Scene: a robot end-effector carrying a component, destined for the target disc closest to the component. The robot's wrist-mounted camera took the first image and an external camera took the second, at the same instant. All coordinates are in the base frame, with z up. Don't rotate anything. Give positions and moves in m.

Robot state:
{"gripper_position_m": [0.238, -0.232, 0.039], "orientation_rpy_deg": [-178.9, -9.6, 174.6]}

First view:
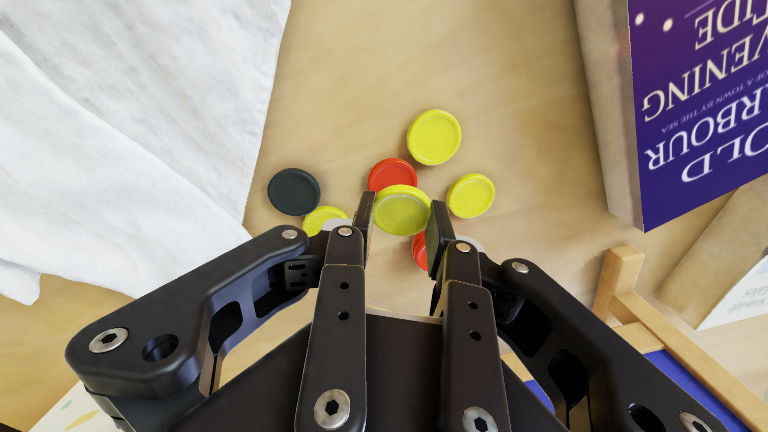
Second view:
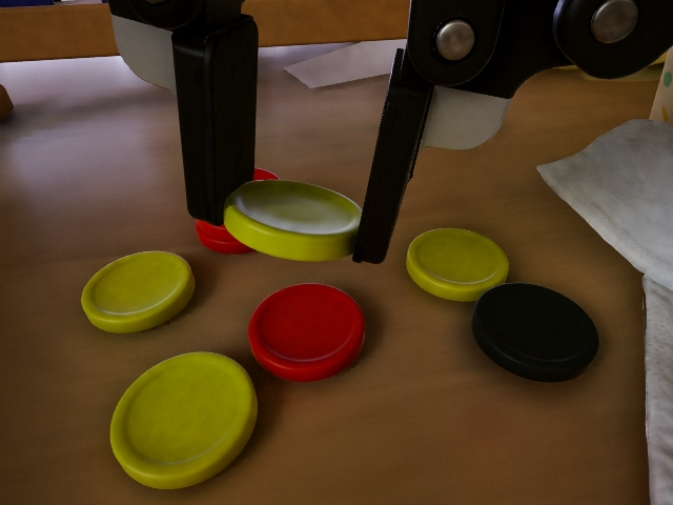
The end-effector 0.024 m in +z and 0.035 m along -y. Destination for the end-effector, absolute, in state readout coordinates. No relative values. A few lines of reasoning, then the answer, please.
Now at [0.238, -0.232, 0.039]
Move by [0.000, -0.035, 0.024]
x: 0.238 + 0.000 = 0.238
y: -0.232 - 0.035 = -0.267
z: 0.039 + 0.024 = 0.063
=> [0.238, -0.267, 0.063]
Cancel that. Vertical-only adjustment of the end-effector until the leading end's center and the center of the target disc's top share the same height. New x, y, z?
[0.238, -0.232, 0.008]
